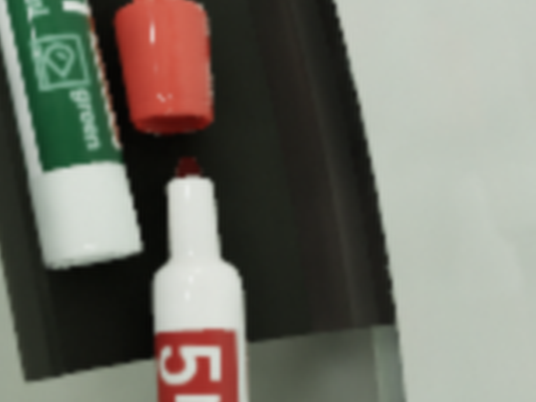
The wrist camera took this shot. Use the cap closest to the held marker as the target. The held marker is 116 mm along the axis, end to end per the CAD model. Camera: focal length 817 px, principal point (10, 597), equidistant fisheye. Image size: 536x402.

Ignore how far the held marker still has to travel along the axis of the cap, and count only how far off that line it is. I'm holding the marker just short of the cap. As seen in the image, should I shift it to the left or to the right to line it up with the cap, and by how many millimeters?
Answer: To the left, 2 mm
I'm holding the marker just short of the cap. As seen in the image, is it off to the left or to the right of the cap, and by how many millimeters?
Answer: To the right, 2 mm
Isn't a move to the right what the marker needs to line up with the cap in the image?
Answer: No
